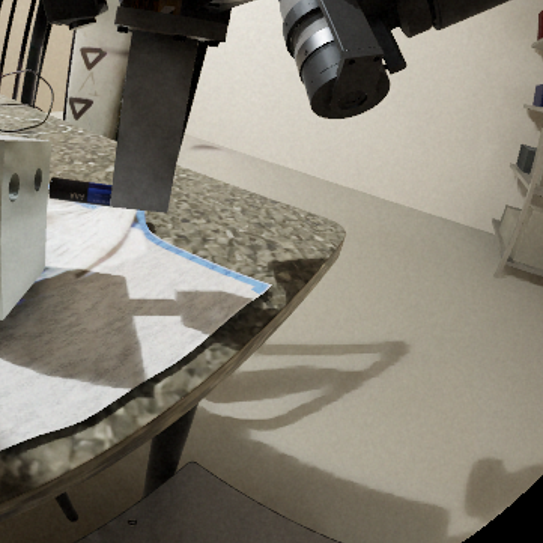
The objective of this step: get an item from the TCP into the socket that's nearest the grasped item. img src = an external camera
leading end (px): (50, 187)
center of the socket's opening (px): (38, 179)
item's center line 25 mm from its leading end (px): (103, 194)
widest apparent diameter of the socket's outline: 24 px
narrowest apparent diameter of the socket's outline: 7 px
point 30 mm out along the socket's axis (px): (99, 187)
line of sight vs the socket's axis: 72°
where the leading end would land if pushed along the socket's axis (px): (36, 185)
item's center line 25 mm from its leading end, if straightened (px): (102, 193)
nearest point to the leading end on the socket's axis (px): (52, 181)
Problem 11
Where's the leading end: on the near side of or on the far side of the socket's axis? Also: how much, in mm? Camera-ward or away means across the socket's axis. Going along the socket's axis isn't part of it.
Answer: Can't tell exactly from this view: probably between 11 mm to the near side and 0 mm. I'd look again from closer, or from another side.
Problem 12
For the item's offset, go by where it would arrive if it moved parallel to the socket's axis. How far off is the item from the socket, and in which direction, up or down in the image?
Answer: 3 mm down
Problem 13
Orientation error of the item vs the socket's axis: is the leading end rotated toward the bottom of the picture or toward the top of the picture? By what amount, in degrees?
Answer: up, 1°
